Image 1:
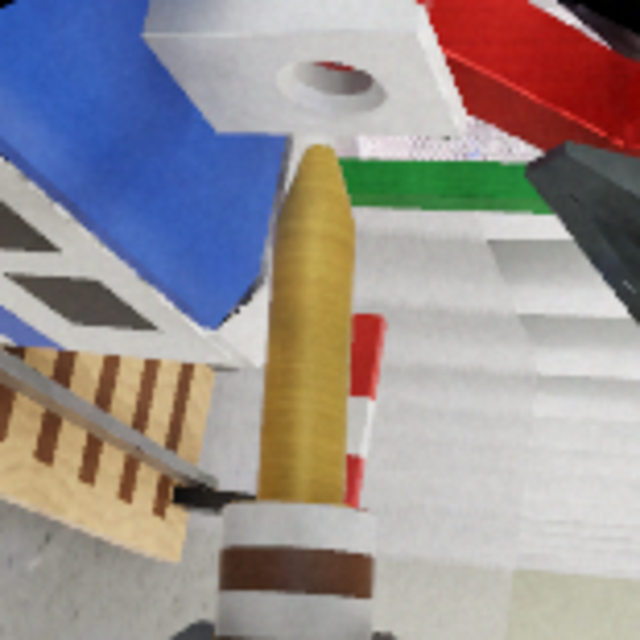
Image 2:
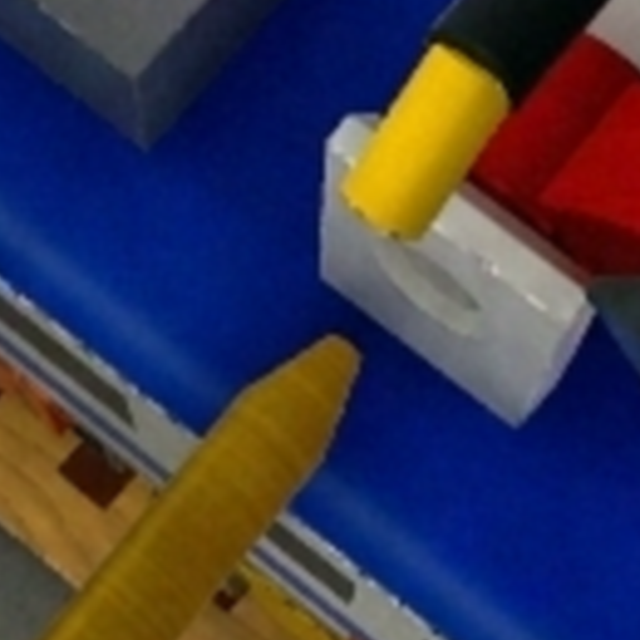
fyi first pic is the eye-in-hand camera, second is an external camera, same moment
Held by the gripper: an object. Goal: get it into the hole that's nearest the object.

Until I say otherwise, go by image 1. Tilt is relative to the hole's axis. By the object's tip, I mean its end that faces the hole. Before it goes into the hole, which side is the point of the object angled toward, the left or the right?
It's angled toward the left.

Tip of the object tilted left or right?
Left

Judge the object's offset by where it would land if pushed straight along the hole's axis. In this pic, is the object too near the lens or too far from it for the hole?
Too near

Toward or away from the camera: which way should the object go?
Away from the camera

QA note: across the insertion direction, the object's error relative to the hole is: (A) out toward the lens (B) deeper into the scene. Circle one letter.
A
